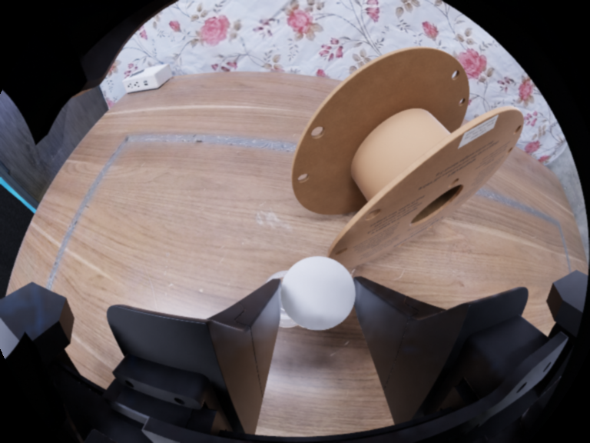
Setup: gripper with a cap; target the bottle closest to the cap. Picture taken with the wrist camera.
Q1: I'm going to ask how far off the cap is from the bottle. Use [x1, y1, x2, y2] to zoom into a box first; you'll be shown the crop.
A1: [230, 240, 380, 390]
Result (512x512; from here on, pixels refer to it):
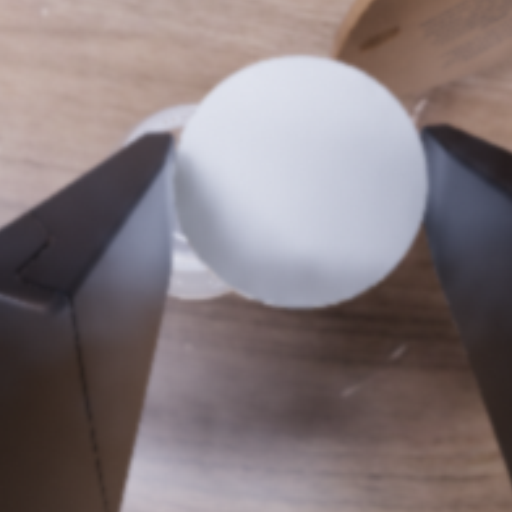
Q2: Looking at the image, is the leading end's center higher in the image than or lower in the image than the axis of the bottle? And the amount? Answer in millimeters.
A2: 7 mm lower
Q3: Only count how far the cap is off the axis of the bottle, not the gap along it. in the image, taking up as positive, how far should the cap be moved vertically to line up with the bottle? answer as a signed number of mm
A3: +7 mm
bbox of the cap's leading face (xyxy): [176, 84, 401, 305]
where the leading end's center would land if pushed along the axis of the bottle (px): (275, 212)
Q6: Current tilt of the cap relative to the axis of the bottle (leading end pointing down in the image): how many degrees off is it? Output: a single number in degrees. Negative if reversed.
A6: -2
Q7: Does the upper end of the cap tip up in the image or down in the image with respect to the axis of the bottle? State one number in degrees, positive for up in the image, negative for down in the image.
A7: -2
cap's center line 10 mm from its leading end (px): (297, 185)
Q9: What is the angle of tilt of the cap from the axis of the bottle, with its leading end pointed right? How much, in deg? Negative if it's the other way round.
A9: +1
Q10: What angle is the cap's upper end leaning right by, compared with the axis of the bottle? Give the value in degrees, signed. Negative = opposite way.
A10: -1
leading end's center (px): (290, 193)
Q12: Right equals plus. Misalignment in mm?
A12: 16 mm
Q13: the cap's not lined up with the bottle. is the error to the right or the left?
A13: to the right
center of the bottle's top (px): (193, 179)
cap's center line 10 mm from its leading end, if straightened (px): (298, 182)
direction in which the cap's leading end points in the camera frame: [-0.01, 0.44, 0.90]
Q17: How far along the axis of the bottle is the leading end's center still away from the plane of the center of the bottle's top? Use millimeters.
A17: Unclear when looking along the axis: roughly 12 to 28 mm. A side view would settle it.
